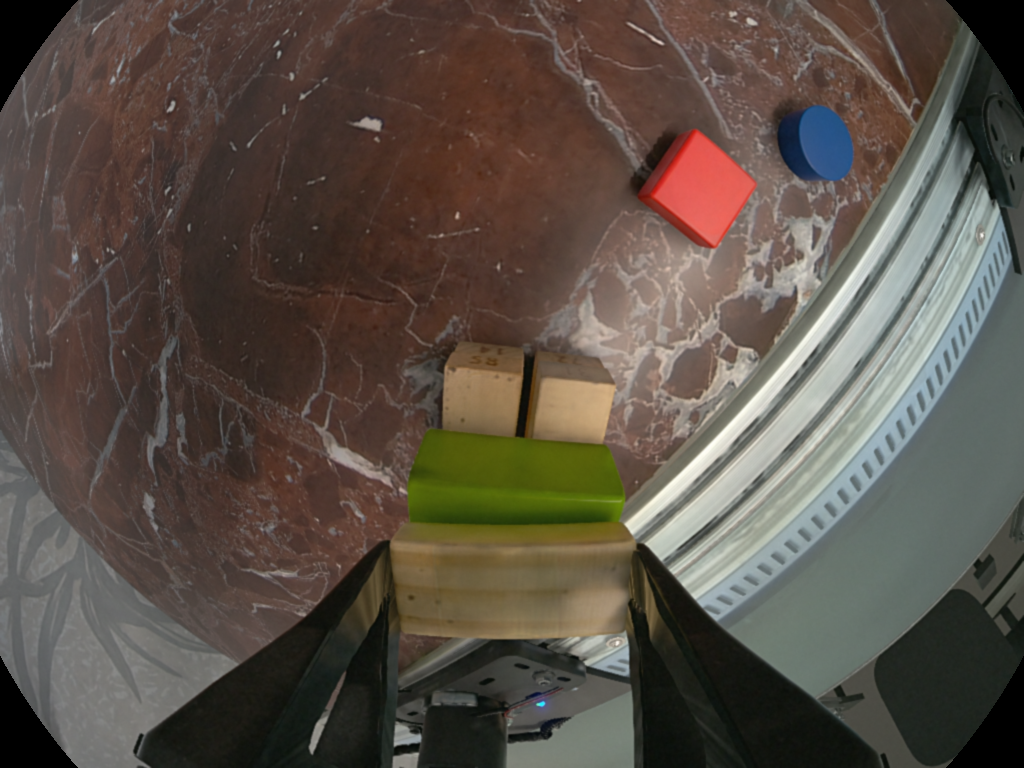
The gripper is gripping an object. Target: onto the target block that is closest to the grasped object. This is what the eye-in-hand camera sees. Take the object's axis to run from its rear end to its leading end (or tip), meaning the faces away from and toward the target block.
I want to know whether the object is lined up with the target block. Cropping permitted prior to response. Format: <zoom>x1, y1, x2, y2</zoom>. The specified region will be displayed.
<zoom>330, 330, 750, 750</zoom>
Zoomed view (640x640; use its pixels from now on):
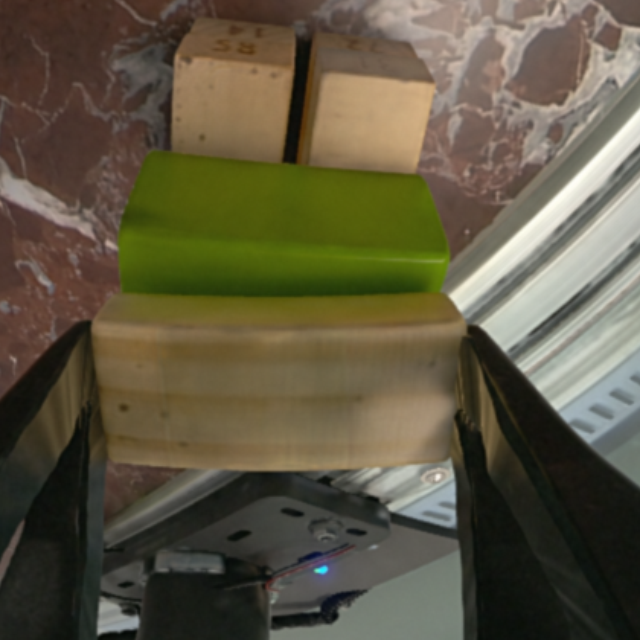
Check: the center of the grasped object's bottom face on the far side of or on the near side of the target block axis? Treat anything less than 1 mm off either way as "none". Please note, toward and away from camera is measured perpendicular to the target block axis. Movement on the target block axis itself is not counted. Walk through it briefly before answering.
Leading end at [280, 366], target block at [278, 307]
Gap along the axis ≈ 9.0 mm
Pushed straight on, it lands at [281, 331]
Its miss has a component of 23.8 px to the far side
Scale that way ≈ 3.62 px/mm
Offset = 23.8 / 3.62 = 6.6 mm
So: Far side
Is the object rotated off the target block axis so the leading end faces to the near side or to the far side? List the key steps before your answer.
If it were straight, the object would be seen about 50° from end-on
It's seen about 28° from end-on
Its rear end leans 50 - 28 = 22° to the near side, so its leading end points to the far side
So: Far side
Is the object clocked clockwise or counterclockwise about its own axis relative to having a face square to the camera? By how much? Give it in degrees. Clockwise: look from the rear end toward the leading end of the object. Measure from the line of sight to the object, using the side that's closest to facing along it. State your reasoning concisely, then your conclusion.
Across its leading end, its midline runs from [118, 359] to [442, 359]
Square to the camera, that would run from [118, 354] to [442, 364]
So it's rolled about 2° counterclockwise
So: 2° counterclockwise
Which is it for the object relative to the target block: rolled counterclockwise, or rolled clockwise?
Counterclockwise
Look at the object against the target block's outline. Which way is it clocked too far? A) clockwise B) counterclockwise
B
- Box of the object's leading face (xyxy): [112, 288, 448, 423]
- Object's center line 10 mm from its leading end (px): [279, 393]
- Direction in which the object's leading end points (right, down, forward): [0.02, -0.03, 1.00]
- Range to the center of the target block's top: 11.6 cm
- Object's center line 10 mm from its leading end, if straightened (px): [278, 409]
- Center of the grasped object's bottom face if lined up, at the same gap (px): [277, 342]
